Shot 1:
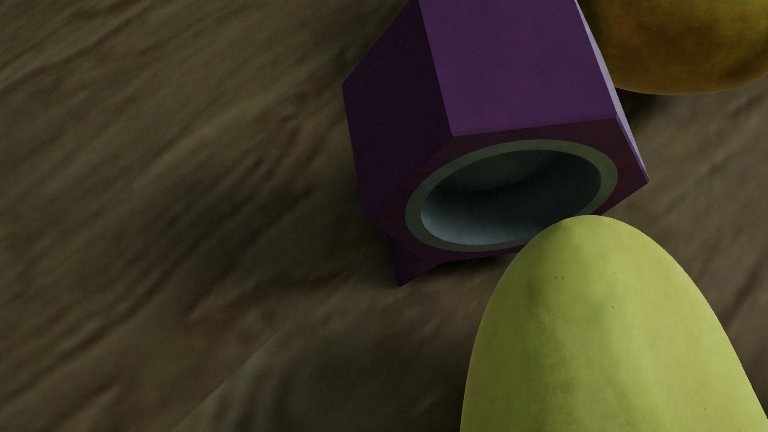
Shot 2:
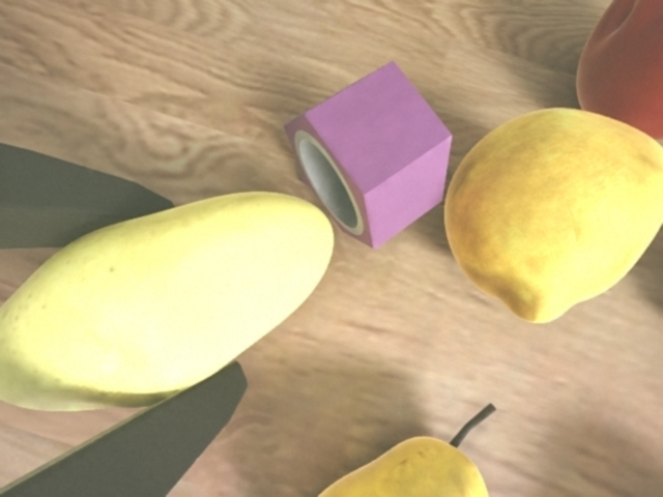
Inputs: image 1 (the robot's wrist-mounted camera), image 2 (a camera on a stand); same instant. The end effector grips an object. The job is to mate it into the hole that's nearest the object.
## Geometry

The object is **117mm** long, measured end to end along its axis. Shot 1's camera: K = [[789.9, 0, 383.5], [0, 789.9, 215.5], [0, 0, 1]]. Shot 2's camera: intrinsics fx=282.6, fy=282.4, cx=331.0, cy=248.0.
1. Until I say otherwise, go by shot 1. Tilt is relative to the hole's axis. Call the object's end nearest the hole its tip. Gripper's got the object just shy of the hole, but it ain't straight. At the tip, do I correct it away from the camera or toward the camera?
Away

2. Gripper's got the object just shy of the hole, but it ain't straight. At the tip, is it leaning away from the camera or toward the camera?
Toward

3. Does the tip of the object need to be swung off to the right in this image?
No.

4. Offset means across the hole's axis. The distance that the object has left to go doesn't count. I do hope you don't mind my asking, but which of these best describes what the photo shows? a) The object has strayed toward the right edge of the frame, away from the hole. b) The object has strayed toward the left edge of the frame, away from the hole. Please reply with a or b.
a

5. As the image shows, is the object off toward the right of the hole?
Yes
